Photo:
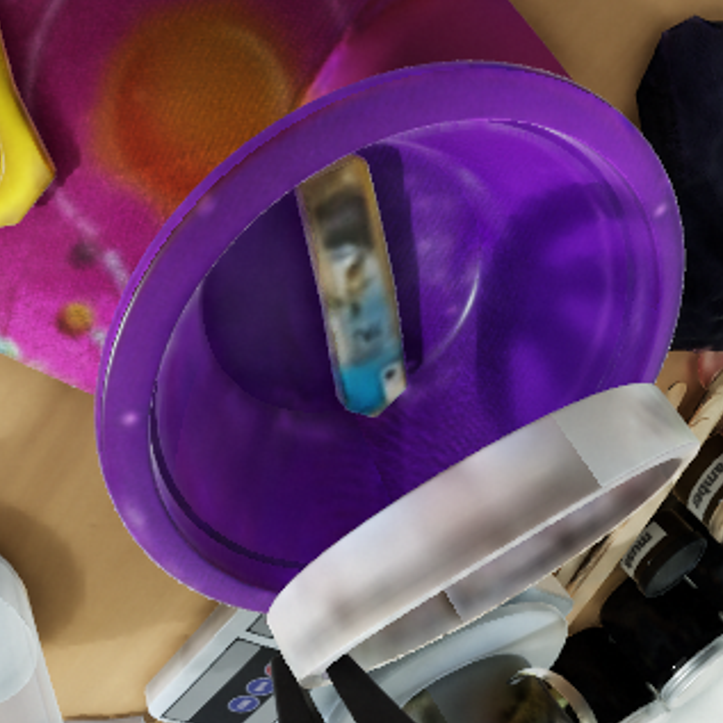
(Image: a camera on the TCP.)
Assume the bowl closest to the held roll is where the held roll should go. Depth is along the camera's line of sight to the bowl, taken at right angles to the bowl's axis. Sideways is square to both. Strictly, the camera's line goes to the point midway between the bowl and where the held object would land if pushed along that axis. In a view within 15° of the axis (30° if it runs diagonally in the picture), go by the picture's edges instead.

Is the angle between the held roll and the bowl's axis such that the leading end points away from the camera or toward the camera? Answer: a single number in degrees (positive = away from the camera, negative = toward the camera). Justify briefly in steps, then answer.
If it were straight, the held roll would be seen about 58° from end-on
It's seen about 79° from end-on
Its back end leans 79 - 58 = 21° away from the camera, so its leading end points toward the camera
Answer: -21

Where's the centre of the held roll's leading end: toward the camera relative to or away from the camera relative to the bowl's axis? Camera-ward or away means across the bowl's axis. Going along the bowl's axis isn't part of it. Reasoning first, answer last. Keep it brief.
Leading end at [475, 524], bowl at [443, 407]
Gap along the axis ≈ 30.1 mm
Pushed straight in, it lands at [412, 438]
Its miss has a component of 5.8 px away from the camera
Scale that way ≈ 2.73 px/mm
Offset = 5.8 / 2.73 = 2.1 mm
Answer: away
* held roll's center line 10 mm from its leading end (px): [500, 564]
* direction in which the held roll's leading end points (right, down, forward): [-0.48, -0.73, 0.48]
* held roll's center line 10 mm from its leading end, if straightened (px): [500, 557]
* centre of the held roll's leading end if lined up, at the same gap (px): [511, 490]
